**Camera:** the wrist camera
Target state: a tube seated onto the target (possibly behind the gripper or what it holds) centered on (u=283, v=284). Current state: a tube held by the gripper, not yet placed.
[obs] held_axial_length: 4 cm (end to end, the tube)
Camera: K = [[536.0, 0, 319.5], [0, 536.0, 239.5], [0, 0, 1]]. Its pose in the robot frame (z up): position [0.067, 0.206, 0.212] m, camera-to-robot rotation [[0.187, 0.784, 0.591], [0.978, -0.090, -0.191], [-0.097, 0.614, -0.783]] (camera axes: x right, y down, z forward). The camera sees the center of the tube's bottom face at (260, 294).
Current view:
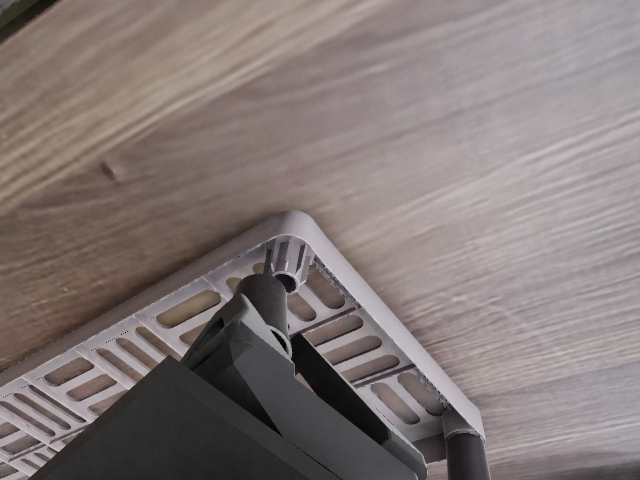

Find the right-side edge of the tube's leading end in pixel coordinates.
(286, 298)

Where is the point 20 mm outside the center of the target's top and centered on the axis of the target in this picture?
(275, 317)

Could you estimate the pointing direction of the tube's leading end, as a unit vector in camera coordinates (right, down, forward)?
[-0.04, -0.46, 0.89]

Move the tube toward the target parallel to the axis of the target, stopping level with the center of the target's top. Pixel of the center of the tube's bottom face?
(262, 286)

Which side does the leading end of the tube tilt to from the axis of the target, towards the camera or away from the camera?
Away

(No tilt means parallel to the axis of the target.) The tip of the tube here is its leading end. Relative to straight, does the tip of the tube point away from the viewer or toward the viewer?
away

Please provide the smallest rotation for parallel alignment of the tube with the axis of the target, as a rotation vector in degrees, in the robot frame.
[10, 9, 0]

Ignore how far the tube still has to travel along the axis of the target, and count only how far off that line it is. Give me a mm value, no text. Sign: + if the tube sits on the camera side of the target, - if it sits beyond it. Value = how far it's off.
-4.2

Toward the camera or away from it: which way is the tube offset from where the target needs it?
Away

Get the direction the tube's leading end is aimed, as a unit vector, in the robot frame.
[0.16, -0.17, -0.97]

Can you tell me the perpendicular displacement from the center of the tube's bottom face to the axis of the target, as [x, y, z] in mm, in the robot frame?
[-0.4, 9.4, 0.0]

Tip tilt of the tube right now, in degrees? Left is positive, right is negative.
+5°

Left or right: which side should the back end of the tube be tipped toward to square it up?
Left

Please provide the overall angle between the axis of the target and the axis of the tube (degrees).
13
